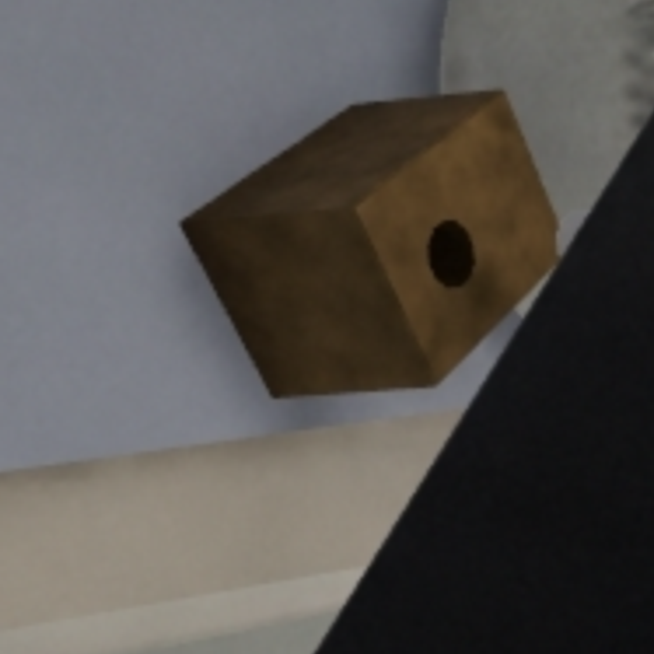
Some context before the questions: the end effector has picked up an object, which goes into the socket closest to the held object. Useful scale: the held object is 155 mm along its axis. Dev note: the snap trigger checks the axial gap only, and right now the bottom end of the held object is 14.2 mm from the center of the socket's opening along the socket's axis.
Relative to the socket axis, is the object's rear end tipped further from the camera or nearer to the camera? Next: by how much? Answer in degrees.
Further, 3°
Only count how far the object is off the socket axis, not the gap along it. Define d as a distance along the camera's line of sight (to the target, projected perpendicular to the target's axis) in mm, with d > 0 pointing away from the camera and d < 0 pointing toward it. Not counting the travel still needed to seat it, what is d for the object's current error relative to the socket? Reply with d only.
2.7
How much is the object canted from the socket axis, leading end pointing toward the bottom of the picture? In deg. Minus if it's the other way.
2
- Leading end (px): (569, 244)
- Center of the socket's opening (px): (451, 254)
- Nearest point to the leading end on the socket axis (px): (556, 245)
